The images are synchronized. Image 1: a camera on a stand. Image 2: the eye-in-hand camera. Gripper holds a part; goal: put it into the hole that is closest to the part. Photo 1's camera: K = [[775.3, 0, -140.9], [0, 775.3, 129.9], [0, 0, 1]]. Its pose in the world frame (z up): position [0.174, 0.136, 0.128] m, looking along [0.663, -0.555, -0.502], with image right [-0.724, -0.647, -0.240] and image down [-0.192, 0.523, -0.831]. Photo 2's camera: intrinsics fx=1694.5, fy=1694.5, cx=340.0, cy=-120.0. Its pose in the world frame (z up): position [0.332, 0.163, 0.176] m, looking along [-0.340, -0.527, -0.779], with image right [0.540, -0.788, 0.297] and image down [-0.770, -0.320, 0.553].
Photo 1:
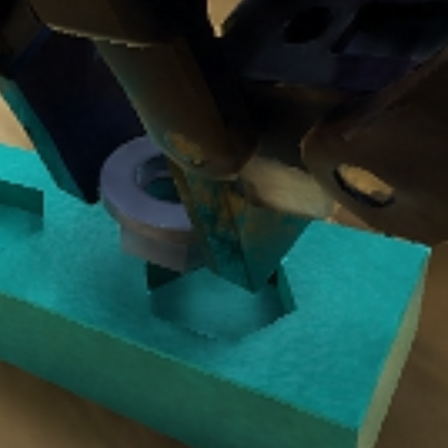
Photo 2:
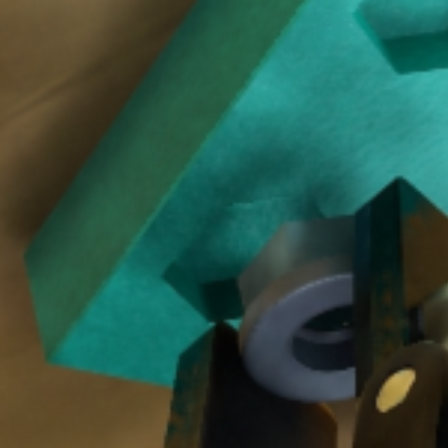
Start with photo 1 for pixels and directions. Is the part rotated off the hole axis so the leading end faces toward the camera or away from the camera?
Away

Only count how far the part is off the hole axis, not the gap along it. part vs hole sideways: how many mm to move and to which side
6.1 mm, right

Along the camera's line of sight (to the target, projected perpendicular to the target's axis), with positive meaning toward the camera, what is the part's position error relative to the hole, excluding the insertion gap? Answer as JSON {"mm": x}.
{"mm": -5.2}

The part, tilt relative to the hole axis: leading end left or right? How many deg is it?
Left, 2°
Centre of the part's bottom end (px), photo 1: (175, 228)
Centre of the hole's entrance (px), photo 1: (217, 285)
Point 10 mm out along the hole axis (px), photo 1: (216, 240)
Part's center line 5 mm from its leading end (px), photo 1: (175, 207)
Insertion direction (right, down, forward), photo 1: [0.24, 0.83, 0.50]
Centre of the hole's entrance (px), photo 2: (255, 260)
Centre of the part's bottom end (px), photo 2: (318, 266)
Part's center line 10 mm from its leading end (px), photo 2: (336, 328)
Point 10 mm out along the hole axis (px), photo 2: (276, 317)
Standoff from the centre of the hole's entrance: 7.8 mm
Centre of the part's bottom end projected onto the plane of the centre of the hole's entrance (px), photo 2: (301, 223)
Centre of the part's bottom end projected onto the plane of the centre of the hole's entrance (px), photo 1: (177, 262)
